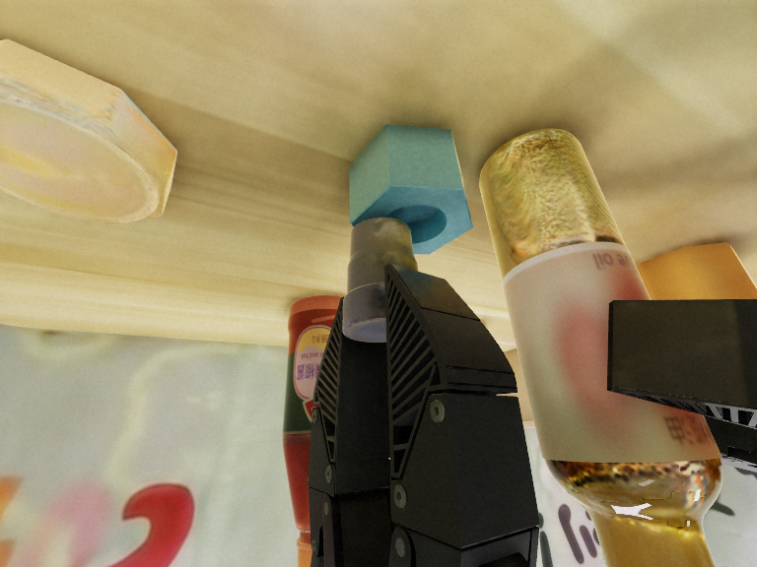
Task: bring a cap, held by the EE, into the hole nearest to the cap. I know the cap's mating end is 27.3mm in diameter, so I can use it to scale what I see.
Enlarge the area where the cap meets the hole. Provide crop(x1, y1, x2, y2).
crop(290, 180, 520, 410)
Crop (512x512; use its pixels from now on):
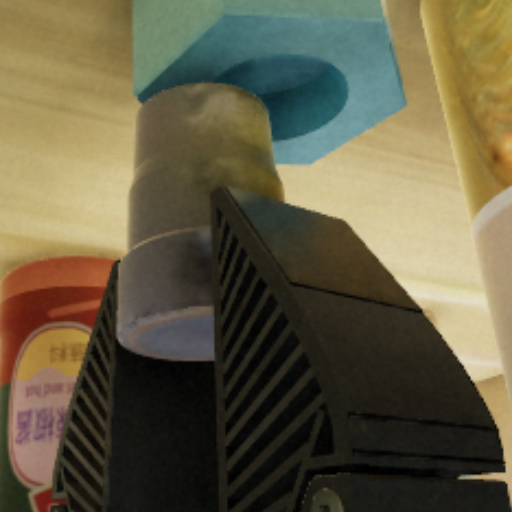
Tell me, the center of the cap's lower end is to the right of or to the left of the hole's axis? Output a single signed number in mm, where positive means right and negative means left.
-14.5
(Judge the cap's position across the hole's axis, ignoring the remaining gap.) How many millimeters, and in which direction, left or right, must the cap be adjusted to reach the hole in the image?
14.5 mm, right
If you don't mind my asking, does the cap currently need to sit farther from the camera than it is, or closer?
closer
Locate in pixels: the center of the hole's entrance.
(274, 102)
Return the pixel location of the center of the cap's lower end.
(201, 121)
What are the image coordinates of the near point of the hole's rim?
(273, 53)
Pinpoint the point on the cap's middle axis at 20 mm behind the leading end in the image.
(206, 212)
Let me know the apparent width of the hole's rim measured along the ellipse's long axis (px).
150
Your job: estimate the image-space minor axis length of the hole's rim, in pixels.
86
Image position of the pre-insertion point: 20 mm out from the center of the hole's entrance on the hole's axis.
(284, 193)
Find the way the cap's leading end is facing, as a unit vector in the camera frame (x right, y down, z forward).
[-0.05, -0.91, 0.41]
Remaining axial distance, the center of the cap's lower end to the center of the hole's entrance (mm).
0.7 mm
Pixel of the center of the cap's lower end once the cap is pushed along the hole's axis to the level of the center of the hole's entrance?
(201, 118)
